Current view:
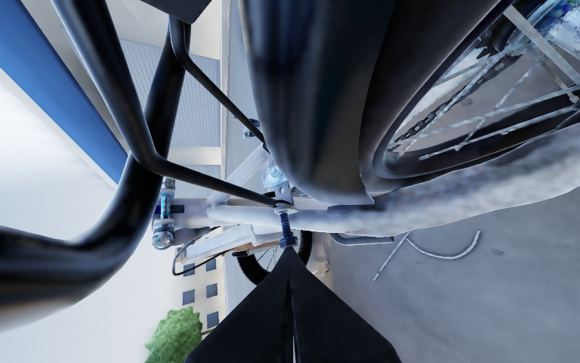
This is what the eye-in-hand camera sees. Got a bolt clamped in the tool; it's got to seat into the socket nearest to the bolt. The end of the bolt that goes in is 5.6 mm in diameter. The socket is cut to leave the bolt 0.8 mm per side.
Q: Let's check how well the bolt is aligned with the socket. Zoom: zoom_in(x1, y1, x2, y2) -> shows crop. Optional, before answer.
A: zoom_in(220, 170, 320, 270)
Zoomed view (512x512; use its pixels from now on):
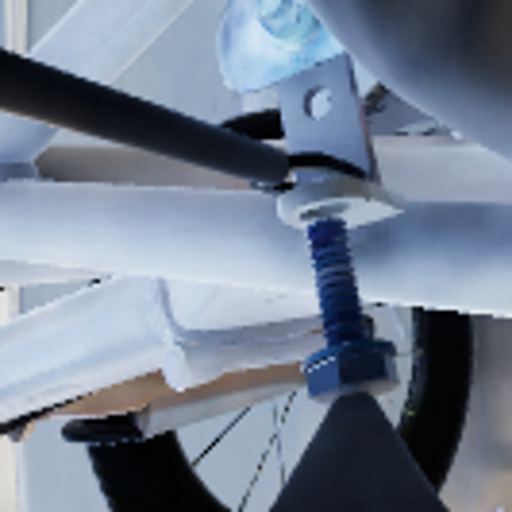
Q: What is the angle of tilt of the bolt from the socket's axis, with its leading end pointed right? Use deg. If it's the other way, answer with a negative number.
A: 1
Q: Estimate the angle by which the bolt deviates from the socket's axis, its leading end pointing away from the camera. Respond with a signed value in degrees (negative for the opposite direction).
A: 8
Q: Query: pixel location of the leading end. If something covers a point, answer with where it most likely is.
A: x=325, y=226
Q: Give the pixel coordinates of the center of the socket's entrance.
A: x=324, y=211
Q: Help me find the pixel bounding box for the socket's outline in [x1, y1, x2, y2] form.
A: [298, 202, 350, 219]
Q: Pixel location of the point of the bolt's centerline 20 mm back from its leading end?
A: x=353, y=378
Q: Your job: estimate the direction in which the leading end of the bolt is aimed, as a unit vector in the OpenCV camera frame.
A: [-0.19, -0.83, 0.53]
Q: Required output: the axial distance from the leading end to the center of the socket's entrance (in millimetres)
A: 2 mm
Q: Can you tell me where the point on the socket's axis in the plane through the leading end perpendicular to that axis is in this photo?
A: x=327, y=227
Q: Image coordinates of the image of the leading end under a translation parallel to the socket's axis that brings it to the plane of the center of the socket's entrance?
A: x=322, y=211
